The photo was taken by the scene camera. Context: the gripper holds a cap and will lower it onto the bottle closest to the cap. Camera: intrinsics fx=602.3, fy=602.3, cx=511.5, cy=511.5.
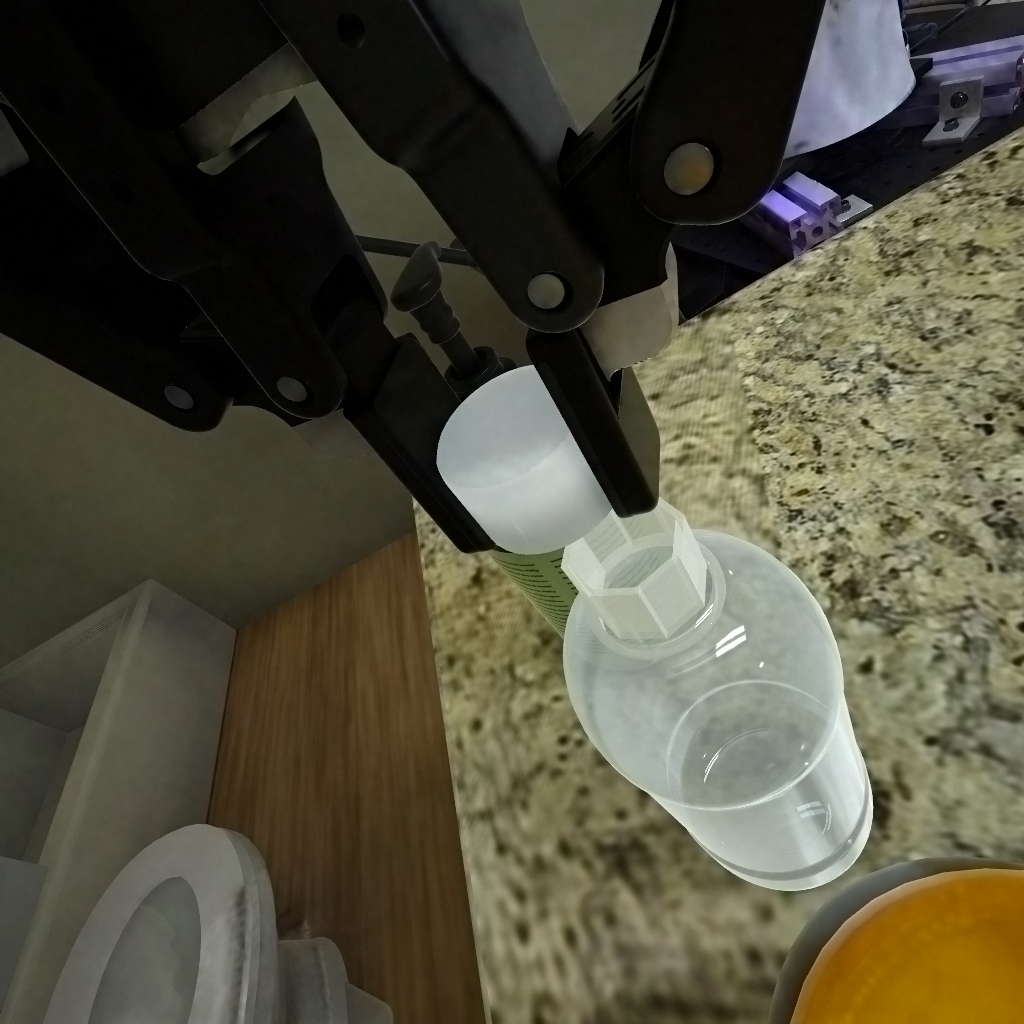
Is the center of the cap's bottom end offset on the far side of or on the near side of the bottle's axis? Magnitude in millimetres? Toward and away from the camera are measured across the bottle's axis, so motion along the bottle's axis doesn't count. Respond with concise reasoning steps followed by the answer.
Leading end at [552, 489], bottle at [620, 541]
Gap along the axis ≈ 8.5 mm
Pushed straight on, it lands at [570, 516]
Its miss has a component of 48.0 px to the far side
Scale that way ≈ 3.92 px/mm
Offset = 48.0 / 3.92 = 12.2 mm
=> 12.2 mm to the far side
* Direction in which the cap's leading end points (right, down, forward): [0.47, 0.59, 0.66]
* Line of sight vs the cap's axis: 48°
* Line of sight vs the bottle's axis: 41°
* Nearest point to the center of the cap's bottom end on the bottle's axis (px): [603, 513]
